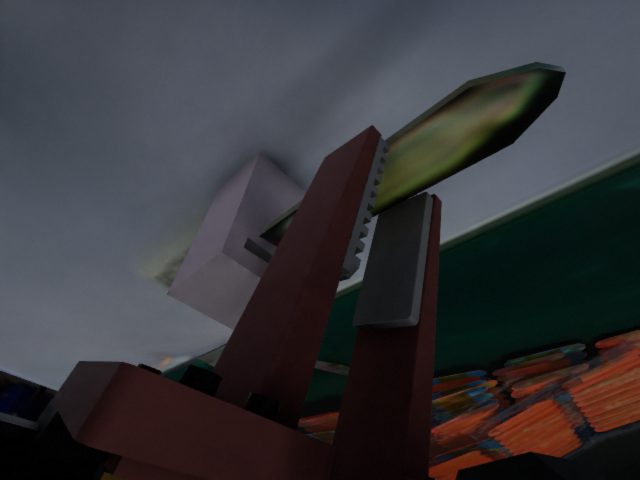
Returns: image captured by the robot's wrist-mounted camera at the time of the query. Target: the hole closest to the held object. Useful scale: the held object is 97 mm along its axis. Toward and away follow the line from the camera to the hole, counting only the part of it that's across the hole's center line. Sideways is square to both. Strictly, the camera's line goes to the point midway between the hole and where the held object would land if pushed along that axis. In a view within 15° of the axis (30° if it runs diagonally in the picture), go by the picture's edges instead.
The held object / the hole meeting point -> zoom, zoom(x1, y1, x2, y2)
zoom(160, 120, 410, 370)
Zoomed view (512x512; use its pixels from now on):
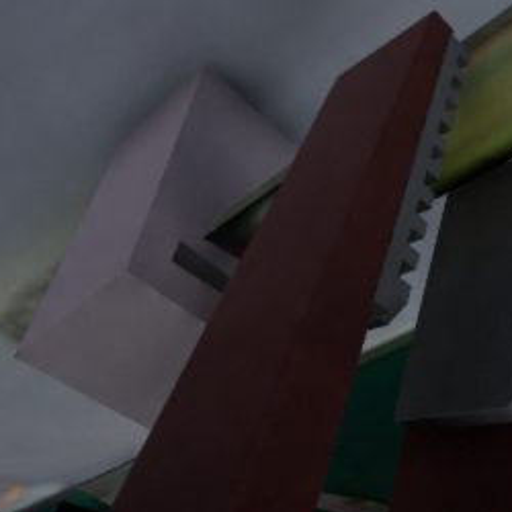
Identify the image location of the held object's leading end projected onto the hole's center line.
[244, 258]
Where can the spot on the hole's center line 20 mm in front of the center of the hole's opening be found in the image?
[286, 228]
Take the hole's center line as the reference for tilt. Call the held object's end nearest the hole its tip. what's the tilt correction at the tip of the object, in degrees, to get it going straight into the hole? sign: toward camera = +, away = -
+9.7°
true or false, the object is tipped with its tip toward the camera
false
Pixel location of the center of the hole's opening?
[215, 278]
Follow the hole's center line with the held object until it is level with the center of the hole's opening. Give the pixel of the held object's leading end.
[214, 275]
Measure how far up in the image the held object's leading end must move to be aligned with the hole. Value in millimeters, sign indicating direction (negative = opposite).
-1
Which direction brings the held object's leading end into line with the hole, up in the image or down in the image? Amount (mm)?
1 mm down
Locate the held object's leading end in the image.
[243, 255]
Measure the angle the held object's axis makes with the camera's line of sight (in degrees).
45.2
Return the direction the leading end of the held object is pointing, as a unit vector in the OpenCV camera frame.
[-0.68, 0.39, 0.62]
